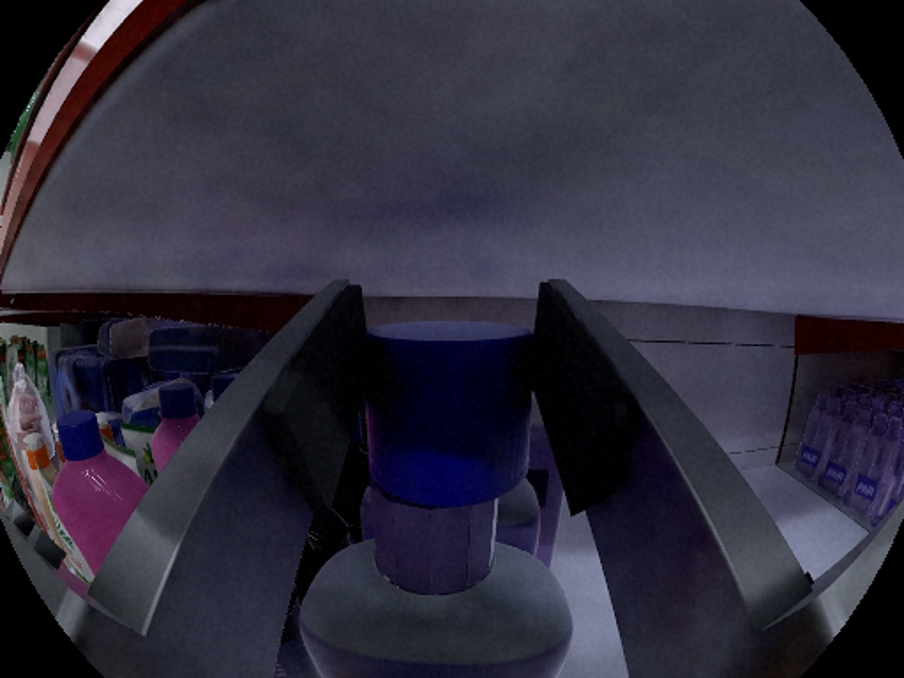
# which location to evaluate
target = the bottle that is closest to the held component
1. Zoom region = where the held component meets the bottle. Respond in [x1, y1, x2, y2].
[320, 270, 640, 590]
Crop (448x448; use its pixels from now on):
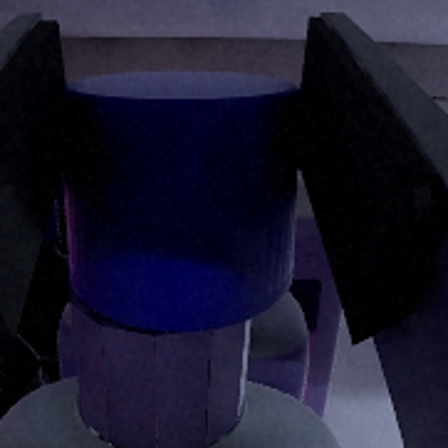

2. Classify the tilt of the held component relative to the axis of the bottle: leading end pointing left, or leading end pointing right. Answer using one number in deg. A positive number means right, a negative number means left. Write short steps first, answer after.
Leading end at [181, 267]
30 mm back along its center line: [180, 100]
If it were straight, that would be at [183, 98]
The difference has a component of 2.9 px left
At about 6.17 px/mm, that's 2.9 / 6.17 = 0.5 mm
Its top leans asin(0.5 / 30) = 1° that way, so its leading end points right
Answer: 1

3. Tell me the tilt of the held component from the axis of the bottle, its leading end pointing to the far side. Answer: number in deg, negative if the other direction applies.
4

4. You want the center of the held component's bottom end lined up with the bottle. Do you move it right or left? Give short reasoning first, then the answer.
Leading end at [181, 267], bottle at [159, 284]
Gap along the axis ≈ 3.2 mm
Pushed straight on, it lands at [180, 283]
Its miss has a component of 21.6 px right
Scale that way ≈ 5.6 px/mm
Offset = 21.6 / 5.6 = 3.9 mm
Answer: left
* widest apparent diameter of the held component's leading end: 222 px
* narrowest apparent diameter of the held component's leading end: 110 px
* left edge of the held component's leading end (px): [71, 265]
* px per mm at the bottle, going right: 5.6
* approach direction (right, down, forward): [-0.01, 1.00, 0.08]
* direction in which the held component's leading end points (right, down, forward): [0.00, 0.99, 0.15]
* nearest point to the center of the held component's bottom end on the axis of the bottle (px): [159, 268]
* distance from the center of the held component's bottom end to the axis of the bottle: 3.9 mm
